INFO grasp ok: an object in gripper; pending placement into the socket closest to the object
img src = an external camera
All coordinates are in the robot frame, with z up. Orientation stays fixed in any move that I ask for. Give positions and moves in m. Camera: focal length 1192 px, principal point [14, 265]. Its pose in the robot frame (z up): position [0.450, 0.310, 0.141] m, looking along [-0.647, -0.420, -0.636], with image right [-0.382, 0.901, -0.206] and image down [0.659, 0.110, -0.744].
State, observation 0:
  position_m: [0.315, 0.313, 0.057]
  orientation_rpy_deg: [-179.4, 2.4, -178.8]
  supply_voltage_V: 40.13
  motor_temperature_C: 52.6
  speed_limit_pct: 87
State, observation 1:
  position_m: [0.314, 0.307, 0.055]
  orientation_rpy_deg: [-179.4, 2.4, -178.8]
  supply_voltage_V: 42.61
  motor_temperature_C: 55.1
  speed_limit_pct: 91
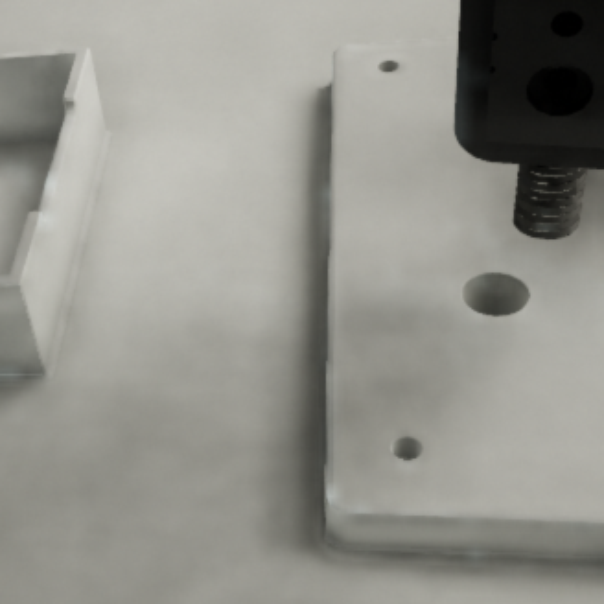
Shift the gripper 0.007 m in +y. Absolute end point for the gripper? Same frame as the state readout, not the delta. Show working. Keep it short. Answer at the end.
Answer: Now at [0.314, 0.307, 0.055]
Move by [0.000, 0.007, 0.000]
x: 0.314 + 0.000 = 0.314
y: 0.307 + 0.007 = 0.314
z: 0.055 + 0.000 = 0.055
=> [0.314, 0.314, 0.055]
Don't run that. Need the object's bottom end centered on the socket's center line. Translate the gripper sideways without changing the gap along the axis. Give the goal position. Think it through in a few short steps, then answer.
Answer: Now at [0.314, 0.307, 0.055]
Move by [0.000, -0.006, 0.000]
x: 0.314 + 0.000 = 0.314
y: 0.307 - 0.006 = 0.301
z: 0.055 + 0.000 = 0.055
=> [0.314, 0.301, 0.055]
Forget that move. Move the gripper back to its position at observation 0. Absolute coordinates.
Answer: [0.315, 0.313, 0.057]
